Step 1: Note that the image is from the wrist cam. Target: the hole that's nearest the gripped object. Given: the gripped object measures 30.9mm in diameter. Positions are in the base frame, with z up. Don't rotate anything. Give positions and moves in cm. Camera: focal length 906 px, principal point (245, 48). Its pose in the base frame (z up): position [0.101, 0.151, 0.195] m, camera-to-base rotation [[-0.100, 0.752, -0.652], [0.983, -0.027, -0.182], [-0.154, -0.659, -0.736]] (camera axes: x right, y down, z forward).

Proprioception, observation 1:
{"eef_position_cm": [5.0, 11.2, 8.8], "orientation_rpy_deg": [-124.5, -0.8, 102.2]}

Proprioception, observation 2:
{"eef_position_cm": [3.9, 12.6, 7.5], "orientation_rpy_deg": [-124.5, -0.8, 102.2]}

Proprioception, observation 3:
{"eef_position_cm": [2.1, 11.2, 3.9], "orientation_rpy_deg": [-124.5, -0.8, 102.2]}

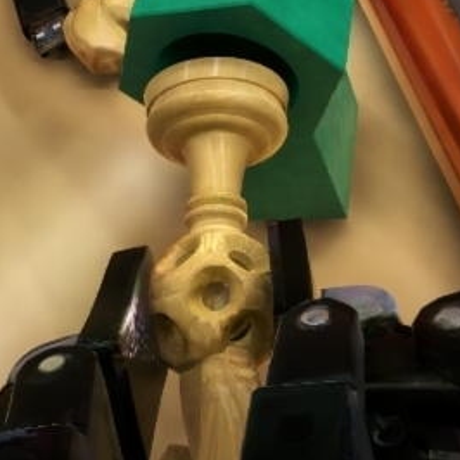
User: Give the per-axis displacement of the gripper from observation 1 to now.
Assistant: [-2.9, 0.0, -4.9]
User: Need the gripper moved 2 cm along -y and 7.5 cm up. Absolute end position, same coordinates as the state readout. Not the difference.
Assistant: [2.1, 9.2, 11.4]
